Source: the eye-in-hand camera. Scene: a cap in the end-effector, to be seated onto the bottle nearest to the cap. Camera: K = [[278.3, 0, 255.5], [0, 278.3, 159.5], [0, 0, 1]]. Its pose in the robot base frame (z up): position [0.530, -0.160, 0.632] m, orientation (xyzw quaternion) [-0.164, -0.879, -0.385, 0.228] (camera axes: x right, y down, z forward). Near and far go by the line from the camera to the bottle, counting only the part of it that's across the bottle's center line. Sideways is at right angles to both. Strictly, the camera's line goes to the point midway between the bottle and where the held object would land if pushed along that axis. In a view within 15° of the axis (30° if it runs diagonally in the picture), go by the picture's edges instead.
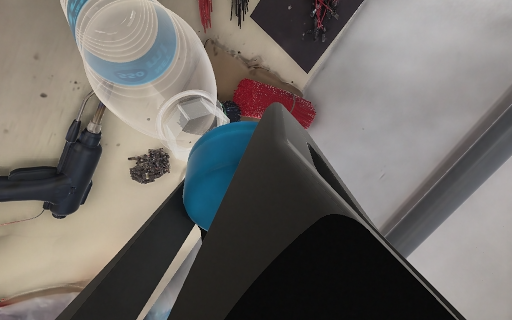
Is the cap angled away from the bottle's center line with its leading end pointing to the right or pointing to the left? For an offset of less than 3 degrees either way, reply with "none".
Right
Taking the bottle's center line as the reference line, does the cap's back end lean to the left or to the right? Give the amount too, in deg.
Left, 25 degrees
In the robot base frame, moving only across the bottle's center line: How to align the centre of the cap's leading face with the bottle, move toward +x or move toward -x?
+x
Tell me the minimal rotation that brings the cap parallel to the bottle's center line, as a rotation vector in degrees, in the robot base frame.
[-6, -28, 0]
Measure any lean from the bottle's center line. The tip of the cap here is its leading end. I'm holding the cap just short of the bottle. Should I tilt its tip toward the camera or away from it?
Toward the camera.
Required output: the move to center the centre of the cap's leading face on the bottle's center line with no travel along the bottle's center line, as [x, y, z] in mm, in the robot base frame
[1.2, 17.5, 0.0]
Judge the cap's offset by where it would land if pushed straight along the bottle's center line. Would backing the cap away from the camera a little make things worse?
No
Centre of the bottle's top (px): [203, 139]
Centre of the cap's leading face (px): [245, 166]
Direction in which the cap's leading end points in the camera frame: [-0.06, -0.68, 0.73]
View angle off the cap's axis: 44 degrees
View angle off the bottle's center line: 43 degrees
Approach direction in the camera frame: [-0.53, -0.60, 0.60]
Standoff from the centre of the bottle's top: 37.5 mm
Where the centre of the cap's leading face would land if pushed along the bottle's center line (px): [194, 104]
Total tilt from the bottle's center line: 28 degrees
